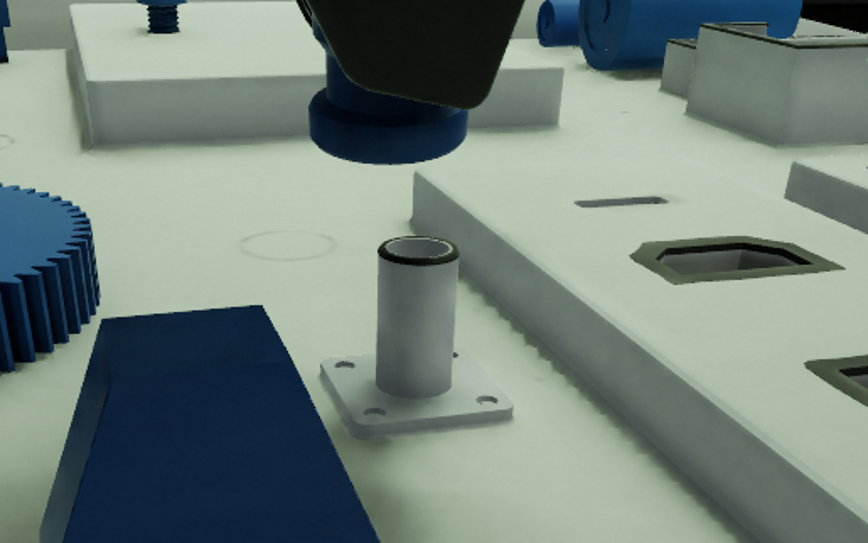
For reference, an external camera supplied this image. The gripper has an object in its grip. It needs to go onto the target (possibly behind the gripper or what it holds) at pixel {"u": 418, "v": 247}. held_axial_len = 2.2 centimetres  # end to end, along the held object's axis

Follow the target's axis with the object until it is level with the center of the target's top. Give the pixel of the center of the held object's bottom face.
x=385, y=255
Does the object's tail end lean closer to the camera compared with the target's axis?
Yes
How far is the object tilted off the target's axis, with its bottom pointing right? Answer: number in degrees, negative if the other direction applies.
1
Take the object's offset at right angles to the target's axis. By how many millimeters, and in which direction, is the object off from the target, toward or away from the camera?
3 mm toward the camera
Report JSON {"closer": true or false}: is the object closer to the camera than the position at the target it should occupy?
{"closer": true}
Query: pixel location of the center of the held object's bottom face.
x=388, y=137
